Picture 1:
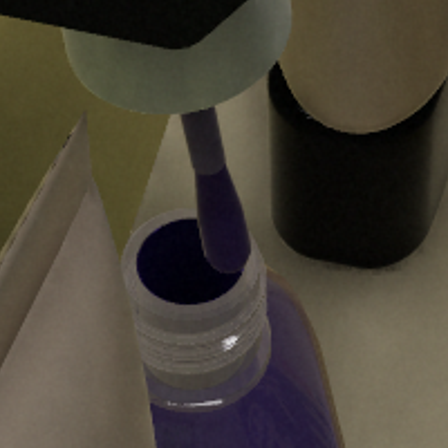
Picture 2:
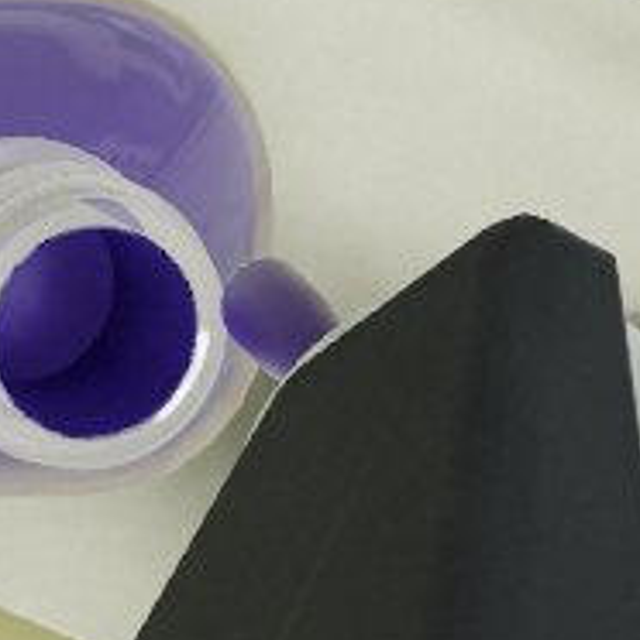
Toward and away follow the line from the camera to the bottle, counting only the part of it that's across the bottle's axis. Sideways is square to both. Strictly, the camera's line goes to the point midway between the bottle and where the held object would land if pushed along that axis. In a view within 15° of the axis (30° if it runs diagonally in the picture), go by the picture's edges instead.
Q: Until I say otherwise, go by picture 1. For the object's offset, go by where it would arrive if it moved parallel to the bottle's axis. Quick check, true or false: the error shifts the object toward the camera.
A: True
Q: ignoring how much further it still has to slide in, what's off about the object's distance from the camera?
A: it's too close
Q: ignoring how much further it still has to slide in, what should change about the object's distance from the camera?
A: make it farther
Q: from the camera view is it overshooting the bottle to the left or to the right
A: to the right
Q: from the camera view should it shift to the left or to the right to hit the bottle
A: to the left
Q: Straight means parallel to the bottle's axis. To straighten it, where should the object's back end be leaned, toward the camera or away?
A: It should be leaned toward the camera.
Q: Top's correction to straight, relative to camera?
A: 2° toward the camera.
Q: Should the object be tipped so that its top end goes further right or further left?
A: right
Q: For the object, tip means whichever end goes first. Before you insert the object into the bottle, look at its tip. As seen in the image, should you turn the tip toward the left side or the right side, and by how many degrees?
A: The left side, 7 degrees
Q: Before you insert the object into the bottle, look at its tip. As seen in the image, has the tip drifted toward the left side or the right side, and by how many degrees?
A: The right side, 7 degrees
